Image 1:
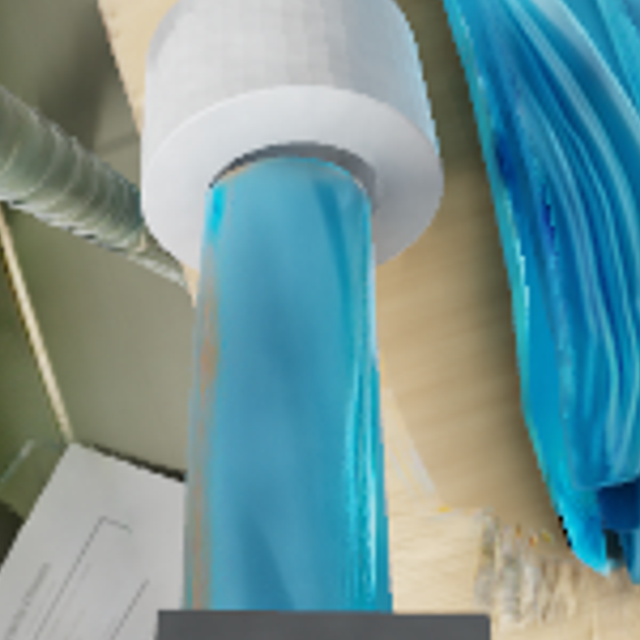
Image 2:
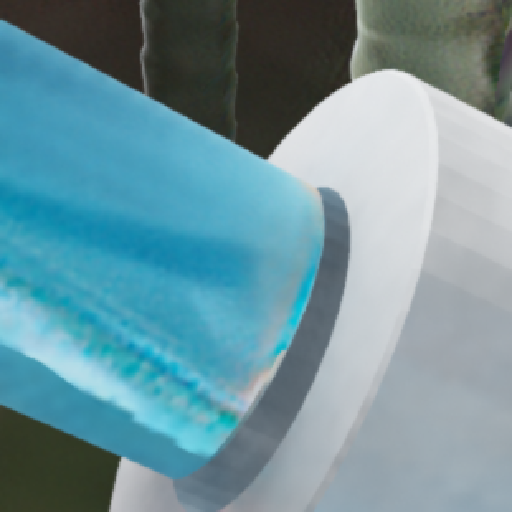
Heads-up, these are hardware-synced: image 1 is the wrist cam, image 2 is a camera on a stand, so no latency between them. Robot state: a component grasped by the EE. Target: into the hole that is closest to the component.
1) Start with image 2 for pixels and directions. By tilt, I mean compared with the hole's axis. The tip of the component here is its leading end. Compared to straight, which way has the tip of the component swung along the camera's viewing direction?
Toward the camera

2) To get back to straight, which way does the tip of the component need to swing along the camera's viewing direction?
Away from the camera

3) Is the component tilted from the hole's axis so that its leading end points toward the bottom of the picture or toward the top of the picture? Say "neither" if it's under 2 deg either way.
neither

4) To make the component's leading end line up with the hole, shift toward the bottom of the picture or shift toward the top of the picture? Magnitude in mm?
1.2 mm down

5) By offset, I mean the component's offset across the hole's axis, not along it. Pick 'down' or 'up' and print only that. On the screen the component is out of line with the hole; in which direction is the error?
up
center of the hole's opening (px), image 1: (293, 199)
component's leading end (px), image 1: (286, 203)
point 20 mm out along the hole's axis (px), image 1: (299, 266)
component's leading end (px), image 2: (251, 330)
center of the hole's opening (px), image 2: (258, 346)
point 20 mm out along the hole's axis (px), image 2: (100, 277)
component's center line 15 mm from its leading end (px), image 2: (133, 275)
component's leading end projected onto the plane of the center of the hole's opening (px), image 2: (260, 334)
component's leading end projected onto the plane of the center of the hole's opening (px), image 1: (286, 199)
